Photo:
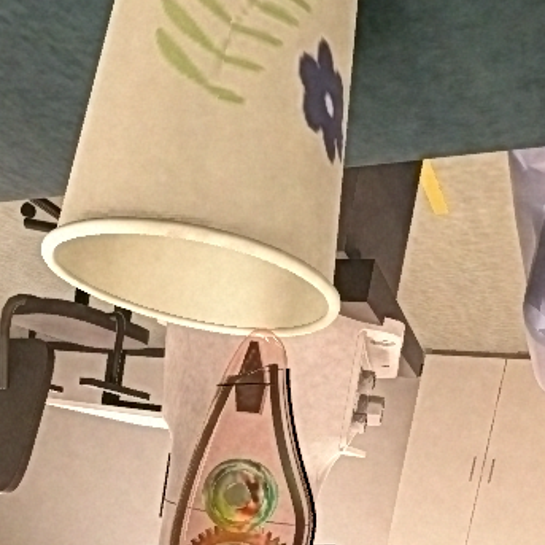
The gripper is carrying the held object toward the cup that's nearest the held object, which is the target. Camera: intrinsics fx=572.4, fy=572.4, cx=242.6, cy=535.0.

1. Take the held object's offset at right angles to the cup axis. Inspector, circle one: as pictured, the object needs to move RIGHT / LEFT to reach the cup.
Left
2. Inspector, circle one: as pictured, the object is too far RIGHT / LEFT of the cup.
Right
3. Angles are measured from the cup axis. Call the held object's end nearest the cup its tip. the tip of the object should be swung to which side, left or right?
right
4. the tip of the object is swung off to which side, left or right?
left
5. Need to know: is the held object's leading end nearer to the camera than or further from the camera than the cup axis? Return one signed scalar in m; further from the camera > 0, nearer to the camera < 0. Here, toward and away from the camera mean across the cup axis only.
-0.0014
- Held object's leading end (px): [265, 332]
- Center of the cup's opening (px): [198, 295]
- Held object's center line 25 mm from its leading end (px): [258, 430]
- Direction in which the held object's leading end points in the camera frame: [0.07, -0.99, -0.13]
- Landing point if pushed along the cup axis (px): [269, 307]
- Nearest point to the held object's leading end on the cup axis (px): [194, 320]
